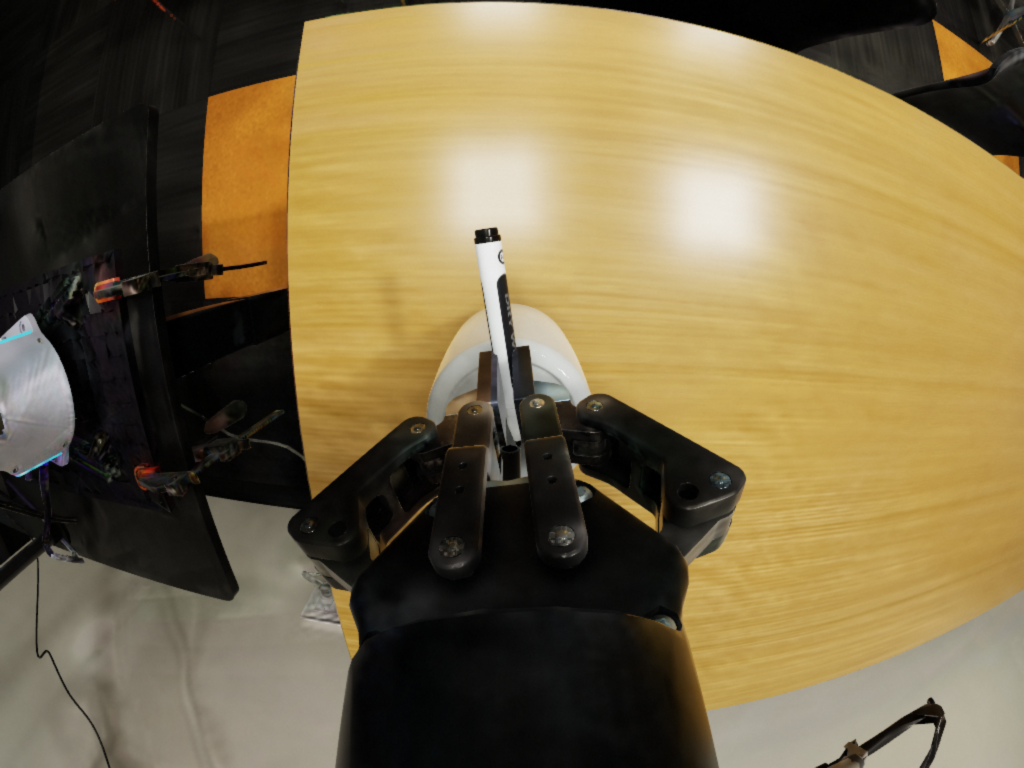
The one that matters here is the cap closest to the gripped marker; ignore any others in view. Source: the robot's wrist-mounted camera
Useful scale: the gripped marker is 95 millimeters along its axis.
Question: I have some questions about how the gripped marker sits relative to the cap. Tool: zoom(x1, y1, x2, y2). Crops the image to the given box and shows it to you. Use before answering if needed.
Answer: zoom(480, 360, 600, 480)
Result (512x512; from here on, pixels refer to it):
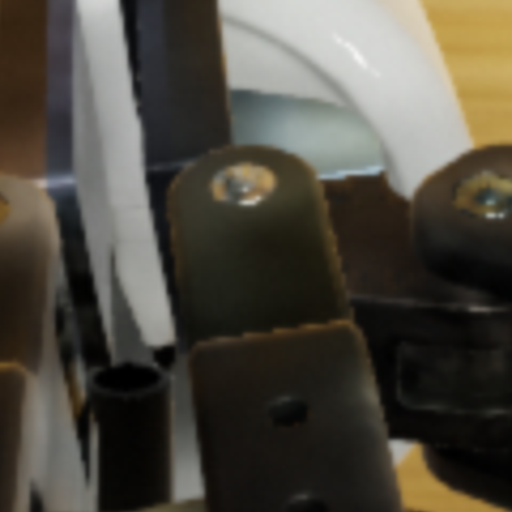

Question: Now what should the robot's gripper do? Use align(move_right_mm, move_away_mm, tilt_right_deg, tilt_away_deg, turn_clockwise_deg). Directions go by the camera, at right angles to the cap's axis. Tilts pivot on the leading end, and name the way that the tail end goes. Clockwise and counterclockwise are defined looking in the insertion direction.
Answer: align(-4.3, 7.4, 7, 5, 0)
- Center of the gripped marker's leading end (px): (167, 371)
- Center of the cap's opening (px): (127, 378)
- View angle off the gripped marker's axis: 62°

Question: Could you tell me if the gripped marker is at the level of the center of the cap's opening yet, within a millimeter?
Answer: No
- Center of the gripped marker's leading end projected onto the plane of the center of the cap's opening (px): (167, 405)
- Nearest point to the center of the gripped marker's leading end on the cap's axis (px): (126, 345)
